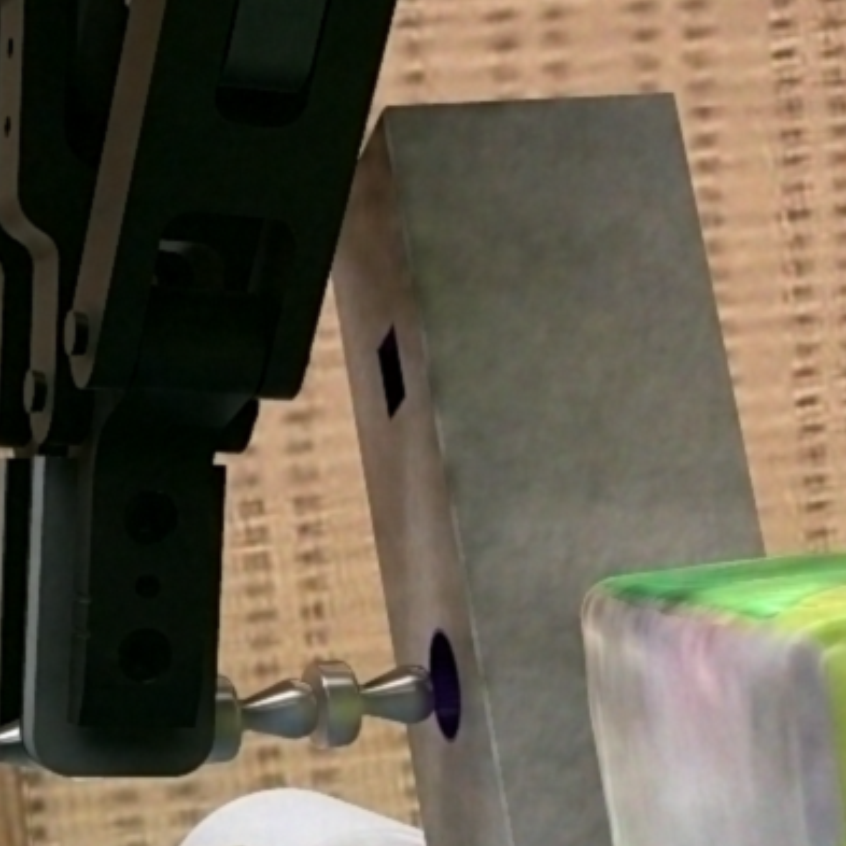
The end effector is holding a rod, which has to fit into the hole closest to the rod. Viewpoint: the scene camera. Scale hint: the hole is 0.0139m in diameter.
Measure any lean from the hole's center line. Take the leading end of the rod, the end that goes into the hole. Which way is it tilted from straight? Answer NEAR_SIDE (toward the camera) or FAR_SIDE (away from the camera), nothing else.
FAR_SIDE
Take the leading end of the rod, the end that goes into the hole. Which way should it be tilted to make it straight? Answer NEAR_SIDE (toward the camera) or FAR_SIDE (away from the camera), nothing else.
NEAR_SIDE
